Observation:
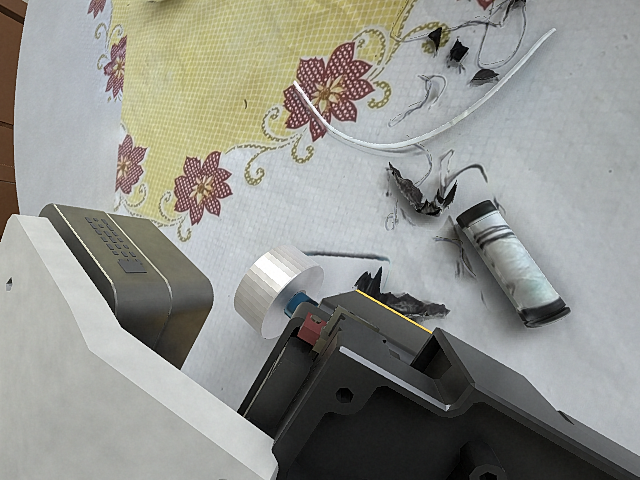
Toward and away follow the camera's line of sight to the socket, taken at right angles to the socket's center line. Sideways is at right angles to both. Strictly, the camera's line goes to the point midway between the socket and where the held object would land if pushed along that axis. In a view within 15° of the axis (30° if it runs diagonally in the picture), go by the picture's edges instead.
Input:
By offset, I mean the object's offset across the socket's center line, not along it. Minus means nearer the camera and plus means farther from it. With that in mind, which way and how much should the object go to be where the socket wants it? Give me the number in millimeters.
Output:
+3.4 mm
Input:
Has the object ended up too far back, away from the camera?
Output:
No
